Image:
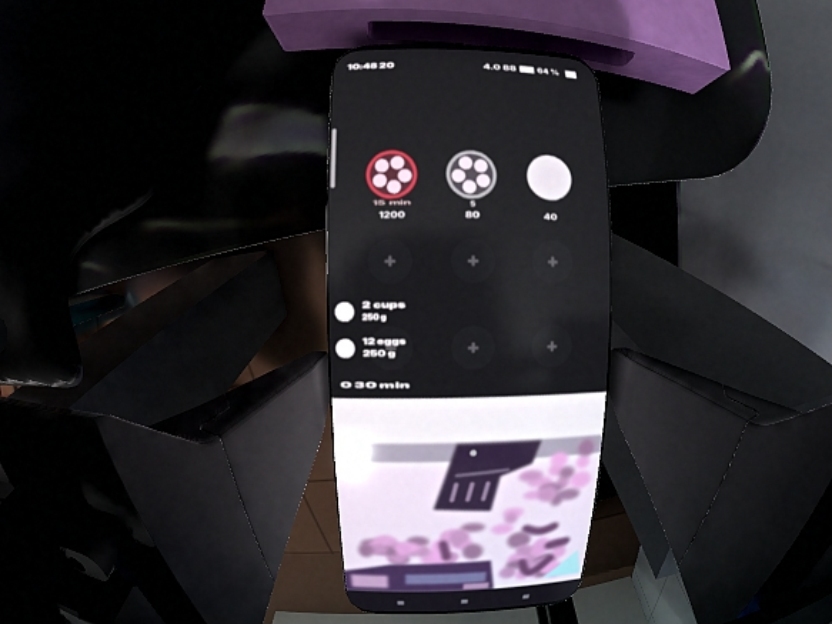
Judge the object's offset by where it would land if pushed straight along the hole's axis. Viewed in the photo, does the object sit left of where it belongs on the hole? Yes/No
Yes
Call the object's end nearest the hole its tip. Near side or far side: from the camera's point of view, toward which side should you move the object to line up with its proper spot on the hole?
Near side
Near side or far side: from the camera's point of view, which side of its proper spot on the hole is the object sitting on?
Far side
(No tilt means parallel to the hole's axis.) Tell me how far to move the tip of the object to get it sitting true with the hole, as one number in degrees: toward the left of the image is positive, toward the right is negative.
-3°
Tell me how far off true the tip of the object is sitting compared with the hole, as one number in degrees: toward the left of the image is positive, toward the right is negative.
3°
